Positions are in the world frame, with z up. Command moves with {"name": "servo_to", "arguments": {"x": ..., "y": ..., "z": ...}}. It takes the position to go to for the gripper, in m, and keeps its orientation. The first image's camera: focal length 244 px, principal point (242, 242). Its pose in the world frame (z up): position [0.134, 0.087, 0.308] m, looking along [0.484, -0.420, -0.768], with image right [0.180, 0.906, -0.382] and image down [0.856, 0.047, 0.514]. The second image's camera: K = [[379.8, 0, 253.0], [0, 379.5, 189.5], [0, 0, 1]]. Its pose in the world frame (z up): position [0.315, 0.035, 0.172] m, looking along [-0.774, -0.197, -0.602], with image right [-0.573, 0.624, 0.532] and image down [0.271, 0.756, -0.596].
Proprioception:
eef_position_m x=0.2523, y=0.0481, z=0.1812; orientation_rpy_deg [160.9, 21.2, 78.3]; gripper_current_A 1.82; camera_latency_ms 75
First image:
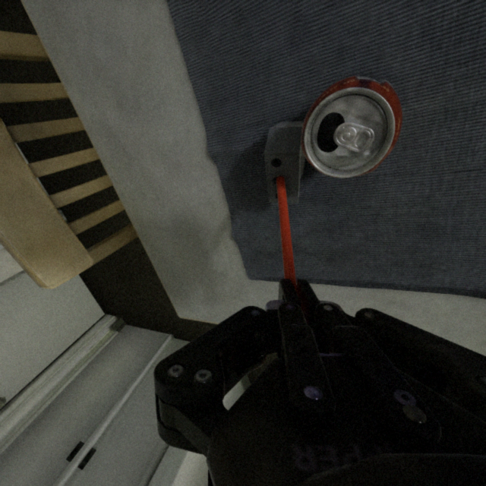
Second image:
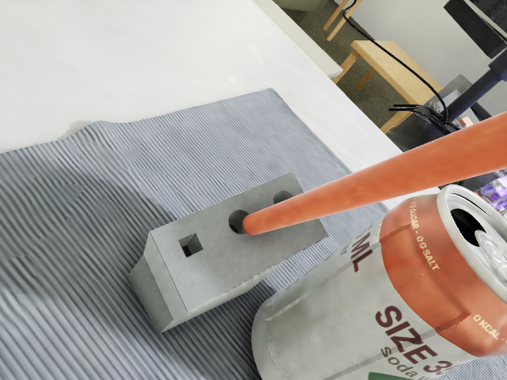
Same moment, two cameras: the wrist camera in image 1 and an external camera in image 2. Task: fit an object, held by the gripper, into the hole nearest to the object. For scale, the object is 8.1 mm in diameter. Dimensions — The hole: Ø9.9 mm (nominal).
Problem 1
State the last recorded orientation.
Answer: [160.9, 21.2, 78.3]

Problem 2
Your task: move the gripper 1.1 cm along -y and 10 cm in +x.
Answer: {"name": "servo_to", "arguments": {"x": 0.3523, "y": 0.0371, "z": 0.1812}}
